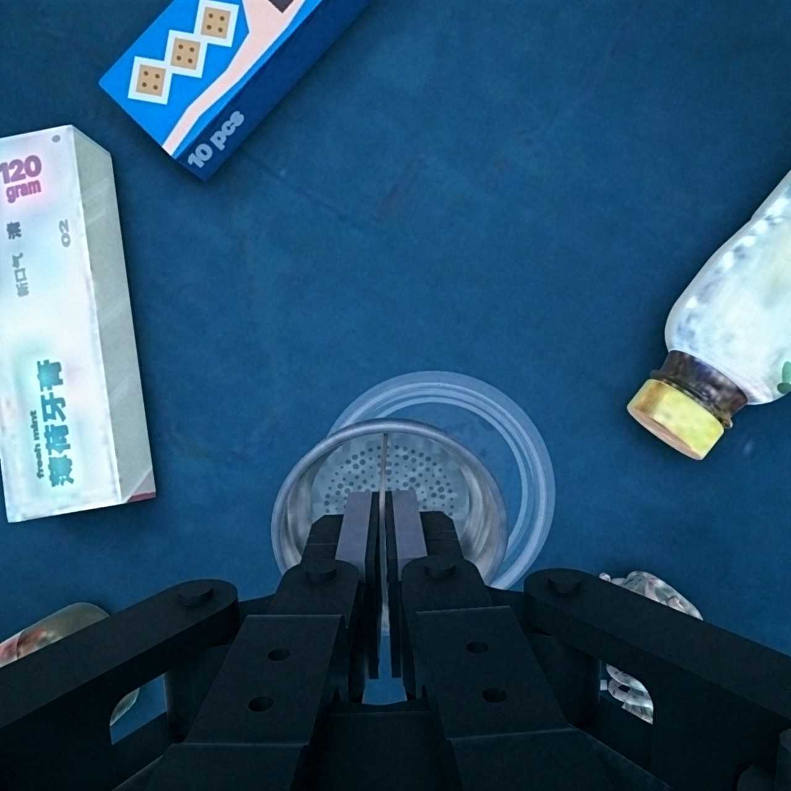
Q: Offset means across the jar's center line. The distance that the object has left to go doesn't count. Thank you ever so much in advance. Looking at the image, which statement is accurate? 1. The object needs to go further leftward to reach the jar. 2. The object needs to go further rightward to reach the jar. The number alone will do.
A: 2

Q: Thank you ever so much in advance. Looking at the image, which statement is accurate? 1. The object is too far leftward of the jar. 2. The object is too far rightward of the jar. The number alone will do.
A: 1

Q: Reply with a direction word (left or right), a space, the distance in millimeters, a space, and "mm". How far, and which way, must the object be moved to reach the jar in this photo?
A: right 8.7 mm

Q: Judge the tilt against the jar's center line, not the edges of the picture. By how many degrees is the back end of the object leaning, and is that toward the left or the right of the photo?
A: 6°, toward the right.

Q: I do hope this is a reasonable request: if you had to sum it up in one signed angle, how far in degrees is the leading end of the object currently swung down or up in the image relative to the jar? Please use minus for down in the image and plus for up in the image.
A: +19°

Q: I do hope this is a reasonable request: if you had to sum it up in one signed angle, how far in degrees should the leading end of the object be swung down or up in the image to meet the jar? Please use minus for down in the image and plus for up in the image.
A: -19°
